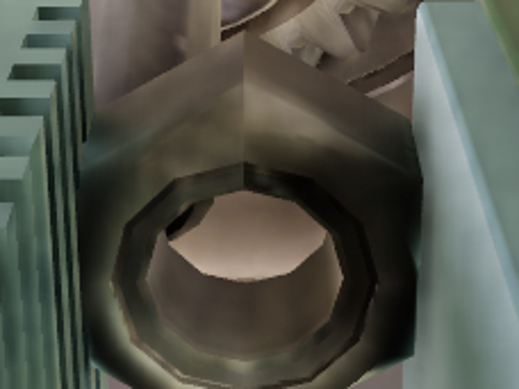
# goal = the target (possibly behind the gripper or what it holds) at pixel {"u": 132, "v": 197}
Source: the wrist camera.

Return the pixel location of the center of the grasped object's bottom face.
(245, 204)

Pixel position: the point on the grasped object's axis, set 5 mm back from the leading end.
(245, 249)

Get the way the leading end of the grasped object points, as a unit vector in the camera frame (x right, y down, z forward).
[-0.01, -0.44, 0.90]

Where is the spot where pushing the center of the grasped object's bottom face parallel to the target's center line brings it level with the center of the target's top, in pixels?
(245, 170)

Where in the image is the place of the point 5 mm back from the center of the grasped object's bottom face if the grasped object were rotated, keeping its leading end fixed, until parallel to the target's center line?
(245, 267)

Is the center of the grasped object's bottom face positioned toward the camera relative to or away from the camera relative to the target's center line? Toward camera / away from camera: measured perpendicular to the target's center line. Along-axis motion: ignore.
Toward

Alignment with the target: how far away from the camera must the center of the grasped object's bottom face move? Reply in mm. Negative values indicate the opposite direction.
+2.2

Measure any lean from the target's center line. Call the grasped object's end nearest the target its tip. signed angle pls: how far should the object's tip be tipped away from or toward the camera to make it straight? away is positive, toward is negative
-12°

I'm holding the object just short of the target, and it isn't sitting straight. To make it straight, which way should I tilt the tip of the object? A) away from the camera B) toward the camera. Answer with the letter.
B
